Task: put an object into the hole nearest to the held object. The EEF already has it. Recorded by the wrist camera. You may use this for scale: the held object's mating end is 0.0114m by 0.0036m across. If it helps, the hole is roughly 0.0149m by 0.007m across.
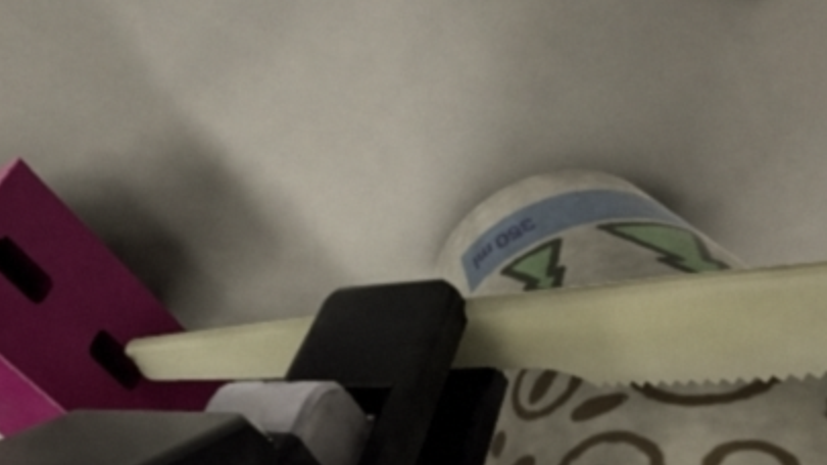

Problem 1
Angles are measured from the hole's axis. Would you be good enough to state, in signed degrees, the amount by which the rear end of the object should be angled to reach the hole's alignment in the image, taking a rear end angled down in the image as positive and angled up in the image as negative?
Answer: -4°

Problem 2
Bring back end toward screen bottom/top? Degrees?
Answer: Toward screen top, 4°

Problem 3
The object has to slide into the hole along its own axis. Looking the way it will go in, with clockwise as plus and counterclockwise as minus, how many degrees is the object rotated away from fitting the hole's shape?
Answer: +5°

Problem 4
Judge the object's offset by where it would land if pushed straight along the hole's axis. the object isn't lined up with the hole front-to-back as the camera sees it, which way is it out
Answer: back, away from the camera

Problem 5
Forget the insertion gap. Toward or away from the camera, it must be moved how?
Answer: Toward the camera
